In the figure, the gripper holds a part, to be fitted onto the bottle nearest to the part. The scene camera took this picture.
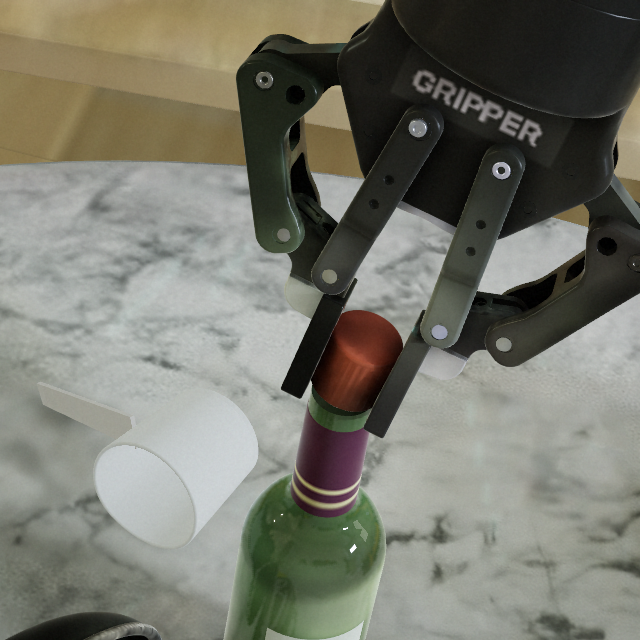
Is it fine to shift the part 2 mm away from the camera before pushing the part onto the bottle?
Not yet. Swing the part's upper end 10° left, pivoting on its lower end. Then make that move, and slide it straight on.
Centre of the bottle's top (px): [343, 391]
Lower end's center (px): [346, 382]
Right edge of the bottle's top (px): [375, 398]
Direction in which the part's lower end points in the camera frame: [-0.30, 0.66, 0.69]
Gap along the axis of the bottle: 6 mm
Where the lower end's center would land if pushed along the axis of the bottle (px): [343, 395]
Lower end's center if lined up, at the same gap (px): [346, 378]
